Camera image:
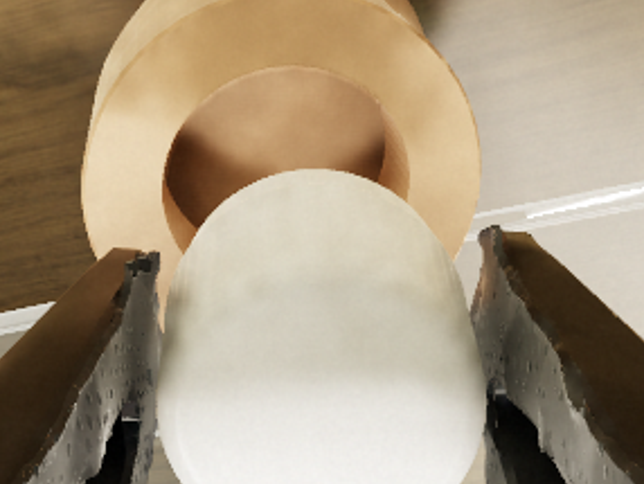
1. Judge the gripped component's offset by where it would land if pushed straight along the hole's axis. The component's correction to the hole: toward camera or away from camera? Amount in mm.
Toward camera, 4.6 mm.
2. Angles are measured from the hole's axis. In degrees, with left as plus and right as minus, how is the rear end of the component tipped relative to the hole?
+7°
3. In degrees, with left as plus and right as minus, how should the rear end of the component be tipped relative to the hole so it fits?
-7°
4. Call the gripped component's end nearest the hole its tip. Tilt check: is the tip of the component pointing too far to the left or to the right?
right
